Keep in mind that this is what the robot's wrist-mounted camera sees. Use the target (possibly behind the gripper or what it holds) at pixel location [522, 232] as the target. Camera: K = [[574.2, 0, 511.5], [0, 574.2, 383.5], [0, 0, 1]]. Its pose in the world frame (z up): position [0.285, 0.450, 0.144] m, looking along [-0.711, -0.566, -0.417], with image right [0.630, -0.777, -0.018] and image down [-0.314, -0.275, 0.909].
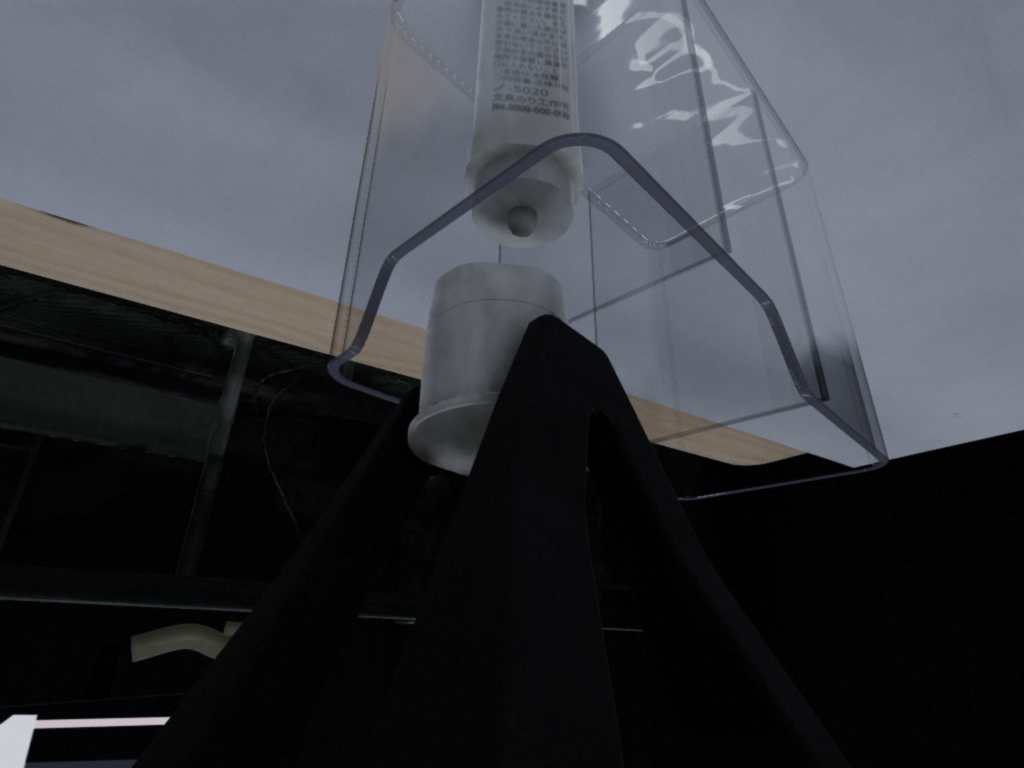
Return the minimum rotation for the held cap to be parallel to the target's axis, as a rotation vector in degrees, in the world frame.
[2, -6, 0]

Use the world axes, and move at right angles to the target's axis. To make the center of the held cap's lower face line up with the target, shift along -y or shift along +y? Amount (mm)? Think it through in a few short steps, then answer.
Move right ≈ 4.1 mm, along [0.62, -0.79, 0.00]
Move farther from the camera ≈ -0.4 mm, along [-0.79, -0.62, 0.00]
y: 4.1 × -0.79 + -0.4 × -0.62 = -3.0 mm
Final answer: -y, 3.0 mm

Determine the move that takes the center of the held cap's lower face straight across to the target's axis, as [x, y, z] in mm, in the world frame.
[2.9, -3.0, 0.0]

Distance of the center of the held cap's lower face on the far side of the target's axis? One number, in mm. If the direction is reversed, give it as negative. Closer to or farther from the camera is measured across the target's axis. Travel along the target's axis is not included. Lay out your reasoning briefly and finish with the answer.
Leading end at (497, 307), target at (522, 232)
Gap along the axis ≈ 16.1 mm
Pushed straight on, it lands at (499, 233)
Its miss has a component of 1.6 px farther from the camera
Scale that way ≈ 3.55 px/mm
Offset = 1.6 / 3.55 = 0.5 mm
Final answer: 0.5

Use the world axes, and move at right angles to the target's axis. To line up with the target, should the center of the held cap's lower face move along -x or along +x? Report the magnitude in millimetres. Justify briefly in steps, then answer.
Move right ≈ 4.1 mm, along [0.62, -0.79, 0.00]
Move farther from the camera ≈ -0.4 mm, along [-0.79, -0.62, 0.00]
x: 4.1 × 0.62 + -0.4 × -0.79 = 2.9 mm
Final answer: +x, 2.9 mm

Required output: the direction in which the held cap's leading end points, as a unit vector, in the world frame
[-0.10, -0.04, -0.99]

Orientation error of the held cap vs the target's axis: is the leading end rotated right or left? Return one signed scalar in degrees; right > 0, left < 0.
-2

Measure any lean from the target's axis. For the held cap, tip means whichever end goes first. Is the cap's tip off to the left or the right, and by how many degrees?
The left, 2°

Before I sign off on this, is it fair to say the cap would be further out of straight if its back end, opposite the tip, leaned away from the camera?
No

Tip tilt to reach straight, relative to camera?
6° toward the camera.
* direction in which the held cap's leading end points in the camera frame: [-0.02, -0.86, 0.51]
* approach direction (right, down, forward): [0.02, -0.91, 0.42]
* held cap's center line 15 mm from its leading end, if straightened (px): (494, 386)
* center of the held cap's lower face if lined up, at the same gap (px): (521, 306)
